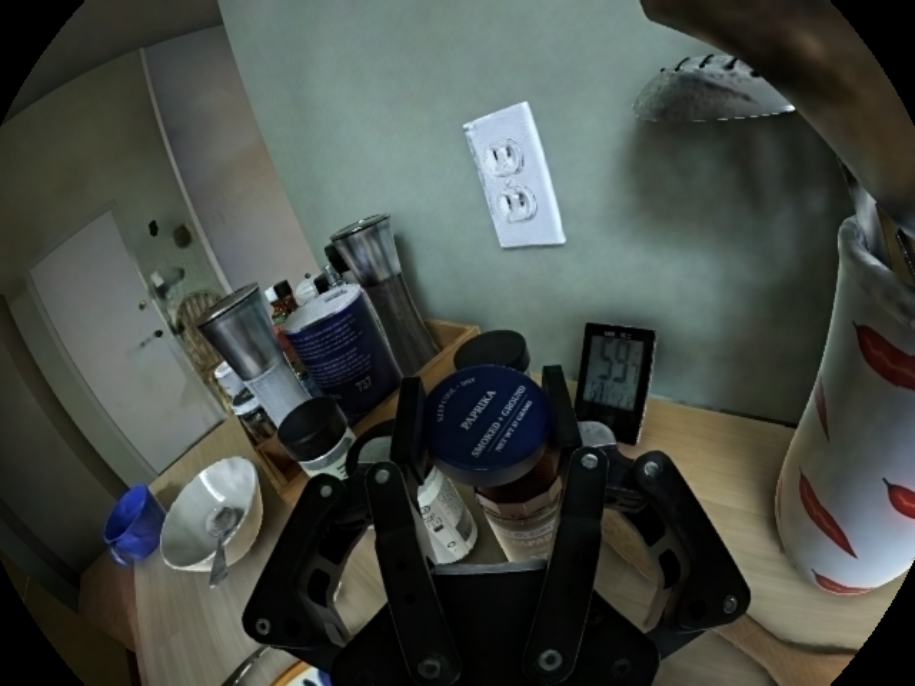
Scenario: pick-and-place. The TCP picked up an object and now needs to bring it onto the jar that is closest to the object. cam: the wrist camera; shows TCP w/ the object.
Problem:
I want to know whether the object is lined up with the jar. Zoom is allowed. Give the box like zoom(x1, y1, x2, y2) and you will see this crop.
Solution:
zoom(360, 320, 620, 580)
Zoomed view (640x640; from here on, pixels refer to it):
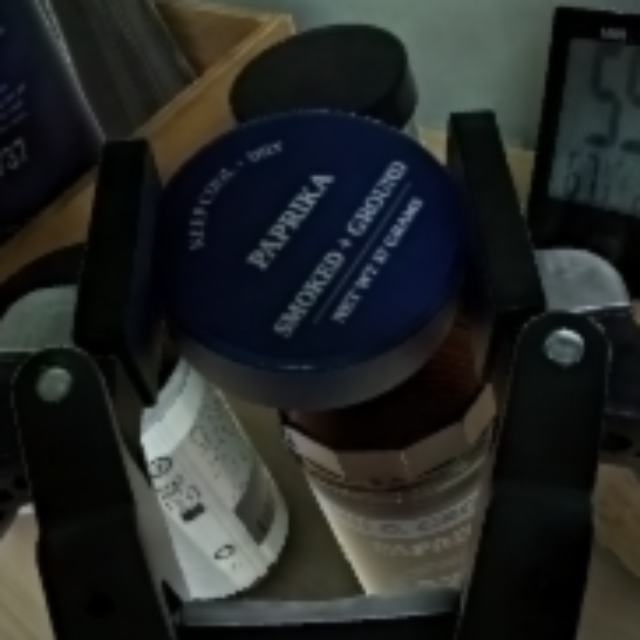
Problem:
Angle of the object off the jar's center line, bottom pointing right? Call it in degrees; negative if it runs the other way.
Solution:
-9
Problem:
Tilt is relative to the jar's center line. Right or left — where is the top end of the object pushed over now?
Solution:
It is pushed over to the right.
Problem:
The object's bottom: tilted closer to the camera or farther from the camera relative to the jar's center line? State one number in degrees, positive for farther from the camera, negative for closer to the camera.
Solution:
14
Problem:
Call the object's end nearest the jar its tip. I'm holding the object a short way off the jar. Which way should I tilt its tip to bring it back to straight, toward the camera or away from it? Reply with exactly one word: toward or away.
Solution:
toward
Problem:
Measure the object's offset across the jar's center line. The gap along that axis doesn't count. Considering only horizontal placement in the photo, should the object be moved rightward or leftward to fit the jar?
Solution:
It should be moved rightward.
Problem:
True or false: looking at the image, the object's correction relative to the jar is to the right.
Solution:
True
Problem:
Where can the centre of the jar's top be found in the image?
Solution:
(381, 351)
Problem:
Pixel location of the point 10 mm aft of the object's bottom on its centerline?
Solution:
(305, 237)
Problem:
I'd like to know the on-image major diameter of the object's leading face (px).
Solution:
304 px
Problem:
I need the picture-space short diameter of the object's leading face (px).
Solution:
252 px
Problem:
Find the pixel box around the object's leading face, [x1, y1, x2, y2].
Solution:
[158, 158, 462, 411]
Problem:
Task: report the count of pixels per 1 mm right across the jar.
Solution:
5.5
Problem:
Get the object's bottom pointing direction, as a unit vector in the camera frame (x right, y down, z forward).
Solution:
[0.12, 0.74, 0.66]
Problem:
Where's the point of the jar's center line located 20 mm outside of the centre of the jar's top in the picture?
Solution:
(357, 279)
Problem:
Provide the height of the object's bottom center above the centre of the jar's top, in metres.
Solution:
0.0243 m
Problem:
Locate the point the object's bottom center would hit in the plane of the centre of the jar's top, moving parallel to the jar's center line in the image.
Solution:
(344, 361)
